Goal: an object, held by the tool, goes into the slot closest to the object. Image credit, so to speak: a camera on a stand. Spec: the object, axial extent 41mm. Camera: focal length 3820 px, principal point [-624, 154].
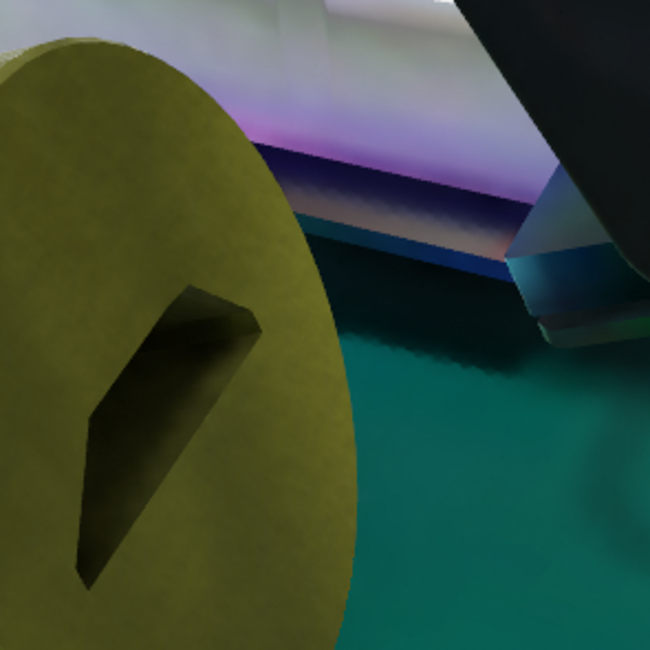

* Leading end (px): [549, 245]
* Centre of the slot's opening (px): [154, 409]
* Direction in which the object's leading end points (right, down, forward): [-0.71, 0.17, 0.68]
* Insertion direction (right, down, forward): [-0.70, 0.18, 0.69]
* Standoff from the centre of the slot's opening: 19.1 mm
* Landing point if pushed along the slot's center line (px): [202, 306]
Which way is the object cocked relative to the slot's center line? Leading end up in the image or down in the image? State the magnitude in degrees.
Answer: 0.4° up
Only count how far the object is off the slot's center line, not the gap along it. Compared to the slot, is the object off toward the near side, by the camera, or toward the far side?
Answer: Toward the far side, 5.9 mm.
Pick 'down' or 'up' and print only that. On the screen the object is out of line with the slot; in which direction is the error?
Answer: up
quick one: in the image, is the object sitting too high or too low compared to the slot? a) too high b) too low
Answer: a
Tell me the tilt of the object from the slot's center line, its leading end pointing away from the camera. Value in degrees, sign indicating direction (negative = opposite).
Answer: -0.8
